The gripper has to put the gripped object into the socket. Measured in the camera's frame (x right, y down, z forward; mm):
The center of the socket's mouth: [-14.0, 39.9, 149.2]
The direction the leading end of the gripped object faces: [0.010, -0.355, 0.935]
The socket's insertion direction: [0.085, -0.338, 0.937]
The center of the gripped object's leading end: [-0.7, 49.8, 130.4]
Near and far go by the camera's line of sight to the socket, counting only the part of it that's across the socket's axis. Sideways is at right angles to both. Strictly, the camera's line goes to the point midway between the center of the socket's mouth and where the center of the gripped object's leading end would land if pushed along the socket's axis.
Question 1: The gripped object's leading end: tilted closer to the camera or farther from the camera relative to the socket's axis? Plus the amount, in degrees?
0°

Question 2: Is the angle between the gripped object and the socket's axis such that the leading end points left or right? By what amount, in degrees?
4° left

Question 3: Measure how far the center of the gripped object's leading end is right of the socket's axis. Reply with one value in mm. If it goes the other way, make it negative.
+15.3
